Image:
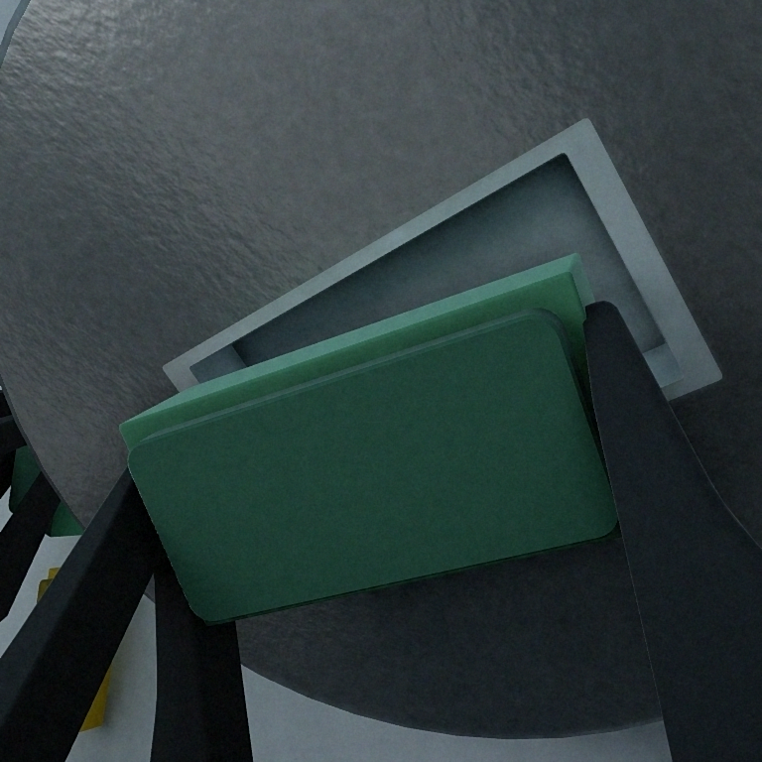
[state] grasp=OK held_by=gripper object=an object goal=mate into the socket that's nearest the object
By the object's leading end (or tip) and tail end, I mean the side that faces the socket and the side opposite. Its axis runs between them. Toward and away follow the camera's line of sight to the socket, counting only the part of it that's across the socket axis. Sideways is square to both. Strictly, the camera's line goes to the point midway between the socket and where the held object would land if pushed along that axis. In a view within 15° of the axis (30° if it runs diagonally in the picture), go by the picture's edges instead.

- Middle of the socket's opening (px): (416,372)
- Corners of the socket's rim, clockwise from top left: (188,367), (564,151), (685,377), (308,533)
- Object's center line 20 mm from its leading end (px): (361,476)
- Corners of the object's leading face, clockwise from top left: (187,388), (579,251), (651,470), (262,564)
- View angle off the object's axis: 24 deg
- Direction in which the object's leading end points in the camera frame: [0.28, -0.26, 0.92]
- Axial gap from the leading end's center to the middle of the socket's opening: 6.3 mm
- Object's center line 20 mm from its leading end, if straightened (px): (368,501)
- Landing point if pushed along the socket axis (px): (411,406)
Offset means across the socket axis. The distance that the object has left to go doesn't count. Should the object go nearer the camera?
Yes
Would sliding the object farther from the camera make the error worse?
Yes
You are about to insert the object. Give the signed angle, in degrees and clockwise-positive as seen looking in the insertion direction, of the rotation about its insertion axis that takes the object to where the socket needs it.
-9°
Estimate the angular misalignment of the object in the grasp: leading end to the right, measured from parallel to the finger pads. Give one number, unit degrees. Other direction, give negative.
-1
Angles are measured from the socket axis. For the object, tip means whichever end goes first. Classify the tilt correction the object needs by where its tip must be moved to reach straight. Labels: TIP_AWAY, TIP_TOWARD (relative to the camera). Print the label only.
TIP_TOWARD
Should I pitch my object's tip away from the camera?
No.
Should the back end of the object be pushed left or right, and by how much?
Right, 6°
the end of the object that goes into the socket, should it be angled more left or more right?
left
